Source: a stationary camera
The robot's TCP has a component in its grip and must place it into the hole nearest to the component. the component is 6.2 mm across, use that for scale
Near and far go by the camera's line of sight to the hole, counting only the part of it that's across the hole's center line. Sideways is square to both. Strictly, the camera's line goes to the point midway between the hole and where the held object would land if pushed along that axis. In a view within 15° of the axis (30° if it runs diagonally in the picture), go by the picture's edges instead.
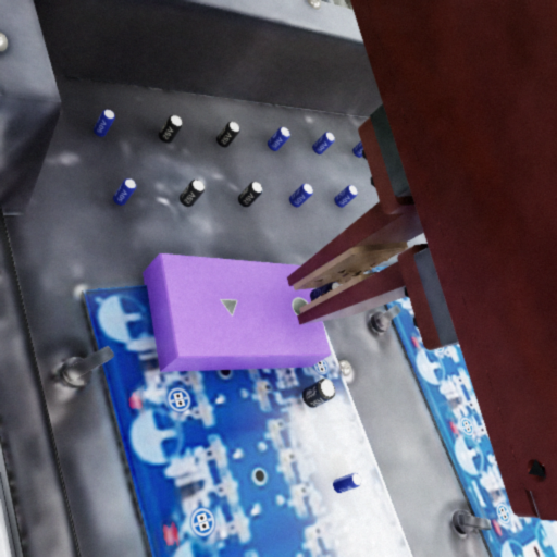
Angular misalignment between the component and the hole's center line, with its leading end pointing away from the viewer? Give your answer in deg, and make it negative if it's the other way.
-2.0
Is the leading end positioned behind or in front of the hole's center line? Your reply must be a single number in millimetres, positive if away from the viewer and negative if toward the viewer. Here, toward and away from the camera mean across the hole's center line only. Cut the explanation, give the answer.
0
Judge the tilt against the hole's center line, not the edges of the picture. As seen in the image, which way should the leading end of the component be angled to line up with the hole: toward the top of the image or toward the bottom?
bottom
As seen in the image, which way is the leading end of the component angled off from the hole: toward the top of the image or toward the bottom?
top
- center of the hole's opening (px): (301,307)
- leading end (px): (315,298)
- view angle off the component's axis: 48.8°
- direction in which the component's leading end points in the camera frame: [-0.65, 0.32, 0.69]
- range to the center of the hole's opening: 23.6 cm
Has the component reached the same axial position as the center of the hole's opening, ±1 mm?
no
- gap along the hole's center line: 9 mm
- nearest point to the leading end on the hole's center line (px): (315,297)
